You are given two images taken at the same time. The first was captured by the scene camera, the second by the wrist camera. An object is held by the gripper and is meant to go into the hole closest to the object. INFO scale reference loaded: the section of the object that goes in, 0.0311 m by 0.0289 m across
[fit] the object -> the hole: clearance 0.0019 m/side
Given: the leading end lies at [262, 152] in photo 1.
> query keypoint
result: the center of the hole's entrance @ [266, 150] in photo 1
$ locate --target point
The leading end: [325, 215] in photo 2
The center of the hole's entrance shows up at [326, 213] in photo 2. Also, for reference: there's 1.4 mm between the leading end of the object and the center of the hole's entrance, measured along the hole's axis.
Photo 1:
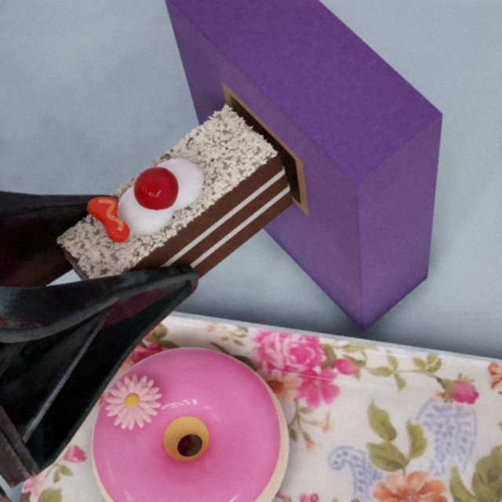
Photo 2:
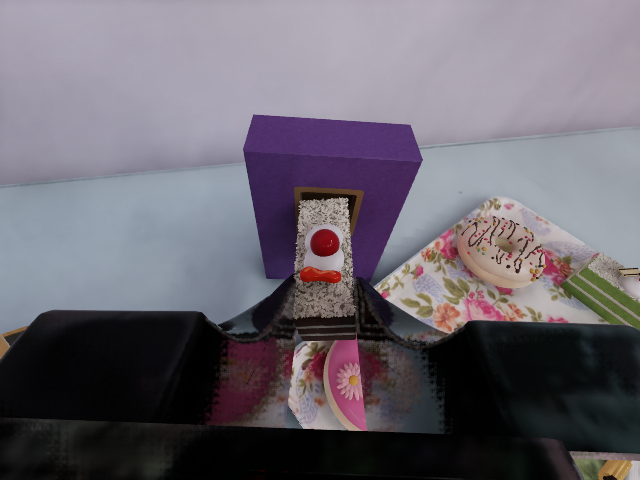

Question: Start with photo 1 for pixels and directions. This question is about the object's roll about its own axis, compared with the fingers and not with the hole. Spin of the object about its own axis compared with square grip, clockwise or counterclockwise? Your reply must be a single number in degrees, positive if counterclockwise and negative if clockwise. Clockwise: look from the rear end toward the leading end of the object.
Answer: 6
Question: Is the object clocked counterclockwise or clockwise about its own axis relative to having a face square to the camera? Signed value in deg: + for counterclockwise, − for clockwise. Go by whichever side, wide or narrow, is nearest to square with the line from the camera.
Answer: 35
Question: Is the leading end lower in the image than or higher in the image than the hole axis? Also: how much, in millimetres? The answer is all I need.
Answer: 0.4 mm higher
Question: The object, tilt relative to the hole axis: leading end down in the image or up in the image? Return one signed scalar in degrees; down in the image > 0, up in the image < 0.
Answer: 1
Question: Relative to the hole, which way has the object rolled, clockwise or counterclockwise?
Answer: Counterclockwise
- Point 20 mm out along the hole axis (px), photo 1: [220, 187]
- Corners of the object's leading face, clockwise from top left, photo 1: [226, 100], [281, 149], [296, 202], [244, 154]
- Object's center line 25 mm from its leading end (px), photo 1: [203, 197]
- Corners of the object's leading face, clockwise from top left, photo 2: [298, 199], [348, 195], [349, 230], [306, 232]
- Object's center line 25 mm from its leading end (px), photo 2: [325, 247]
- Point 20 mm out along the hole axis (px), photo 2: [326, 239]
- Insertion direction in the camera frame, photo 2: [0.01, -0.79, 0.61]
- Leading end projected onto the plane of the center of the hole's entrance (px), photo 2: [325, 213]
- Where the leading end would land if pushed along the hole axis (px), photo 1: [265, 149]
